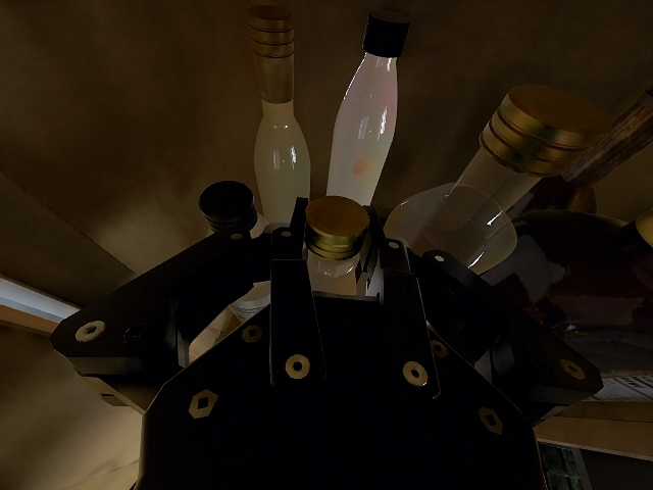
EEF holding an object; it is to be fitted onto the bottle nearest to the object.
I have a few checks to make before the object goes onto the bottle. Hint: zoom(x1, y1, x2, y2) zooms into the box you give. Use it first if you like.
zoom(270, 170, 390, 290)
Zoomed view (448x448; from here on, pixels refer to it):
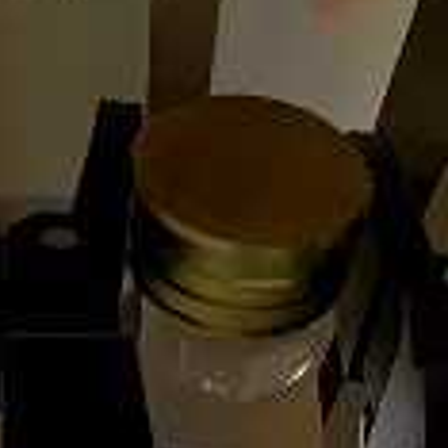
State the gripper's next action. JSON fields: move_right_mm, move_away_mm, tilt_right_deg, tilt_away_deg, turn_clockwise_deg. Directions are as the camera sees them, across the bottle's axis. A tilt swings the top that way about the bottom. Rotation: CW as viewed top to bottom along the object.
{"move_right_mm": 2.1, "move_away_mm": -0.4, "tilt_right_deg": 0, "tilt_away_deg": -9, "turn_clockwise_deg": 0}
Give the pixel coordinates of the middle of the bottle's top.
[244, 281]
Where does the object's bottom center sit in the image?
[236, 253]
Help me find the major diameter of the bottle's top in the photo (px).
204 px
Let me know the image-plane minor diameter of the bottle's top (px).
166 px
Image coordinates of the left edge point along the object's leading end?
[126, 231]
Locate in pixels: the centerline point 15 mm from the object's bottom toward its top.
[250, 178]
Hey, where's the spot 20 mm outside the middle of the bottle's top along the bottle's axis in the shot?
[261, 202]
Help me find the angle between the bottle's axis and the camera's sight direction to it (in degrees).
34°
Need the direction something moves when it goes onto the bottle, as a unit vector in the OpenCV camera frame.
[-0.09, 0.55, 0.83]
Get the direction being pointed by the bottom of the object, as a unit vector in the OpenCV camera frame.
[-0.11, 0.67, 0.73]
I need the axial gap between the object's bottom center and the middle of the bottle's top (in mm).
6.5 mm
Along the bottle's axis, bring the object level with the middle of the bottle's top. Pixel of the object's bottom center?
[231, 276]
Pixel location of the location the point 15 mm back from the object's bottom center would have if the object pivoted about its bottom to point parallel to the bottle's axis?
[248, 190]
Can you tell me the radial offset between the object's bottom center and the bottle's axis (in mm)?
2.2 mm
